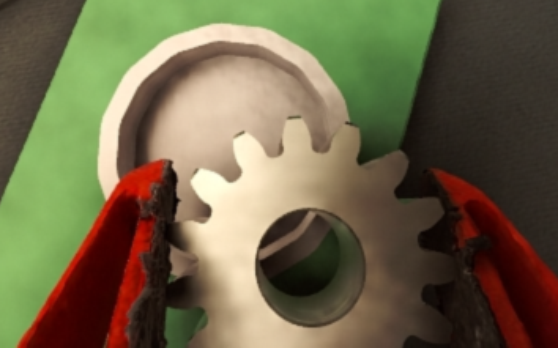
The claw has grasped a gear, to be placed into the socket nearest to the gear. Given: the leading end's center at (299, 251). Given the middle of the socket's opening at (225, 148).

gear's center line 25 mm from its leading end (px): (310, 265)
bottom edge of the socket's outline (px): (224, 266)
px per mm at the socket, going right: 5.0
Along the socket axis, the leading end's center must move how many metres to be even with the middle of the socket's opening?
Unclear from nearly end-on: probably 0.000 to 0.008 m. A look from the side would settle it.
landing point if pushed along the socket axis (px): (298, 249)
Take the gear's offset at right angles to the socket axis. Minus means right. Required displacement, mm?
14 mm
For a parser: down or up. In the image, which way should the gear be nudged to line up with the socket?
up
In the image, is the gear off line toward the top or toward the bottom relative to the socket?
Toward the bottom
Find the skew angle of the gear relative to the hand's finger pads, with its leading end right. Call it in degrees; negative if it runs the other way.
-0.5
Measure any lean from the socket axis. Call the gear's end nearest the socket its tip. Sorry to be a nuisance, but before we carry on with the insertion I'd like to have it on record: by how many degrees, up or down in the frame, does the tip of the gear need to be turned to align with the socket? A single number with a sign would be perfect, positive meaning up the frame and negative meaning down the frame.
+3.6°
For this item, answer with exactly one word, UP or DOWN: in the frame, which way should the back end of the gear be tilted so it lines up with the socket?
DOWN
